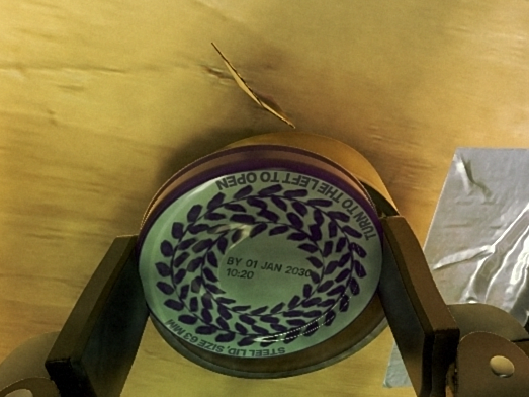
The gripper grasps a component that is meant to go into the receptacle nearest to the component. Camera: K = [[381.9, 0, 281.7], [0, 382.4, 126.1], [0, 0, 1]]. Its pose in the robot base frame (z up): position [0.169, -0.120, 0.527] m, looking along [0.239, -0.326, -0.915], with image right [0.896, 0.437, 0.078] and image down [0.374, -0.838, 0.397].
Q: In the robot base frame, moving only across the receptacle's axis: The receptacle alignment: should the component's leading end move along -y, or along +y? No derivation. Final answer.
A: -y
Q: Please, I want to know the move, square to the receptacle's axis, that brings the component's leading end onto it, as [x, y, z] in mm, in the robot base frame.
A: [12.2, -12.8, 0.0]
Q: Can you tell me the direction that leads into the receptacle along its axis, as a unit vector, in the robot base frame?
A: [0.00, 0.00, -1.00]
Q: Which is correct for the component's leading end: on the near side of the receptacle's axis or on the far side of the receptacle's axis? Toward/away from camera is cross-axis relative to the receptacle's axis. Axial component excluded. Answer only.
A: Near side
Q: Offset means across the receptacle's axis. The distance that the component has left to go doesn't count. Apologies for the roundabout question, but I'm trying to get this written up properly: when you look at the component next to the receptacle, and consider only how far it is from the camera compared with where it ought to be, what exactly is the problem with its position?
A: It's too close to the camera
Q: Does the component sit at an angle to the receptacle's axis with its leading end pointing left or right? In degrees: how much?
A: 0°
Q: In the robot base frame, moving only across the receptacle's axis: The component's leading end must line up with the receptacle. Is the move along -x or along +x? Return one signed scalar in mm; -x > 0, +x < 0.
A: -12.2
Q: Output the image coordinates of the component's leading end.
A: [262, 250]
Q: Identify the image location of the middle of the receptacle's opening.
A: [280, 284]
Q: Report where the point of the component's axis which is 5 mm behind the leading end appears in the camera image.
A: [263, 263]
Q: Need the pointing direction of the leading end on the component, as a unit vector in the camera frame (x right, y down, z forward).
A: [-0.08, -0.40, 0.91]
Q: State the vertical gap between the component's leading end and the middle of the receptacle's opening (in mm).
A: 3.4
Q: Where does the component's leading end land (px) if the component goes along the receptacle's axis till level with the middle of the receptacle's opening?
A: [262, 241]
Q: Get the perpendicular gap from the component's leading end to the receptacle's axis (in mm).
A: 17.6
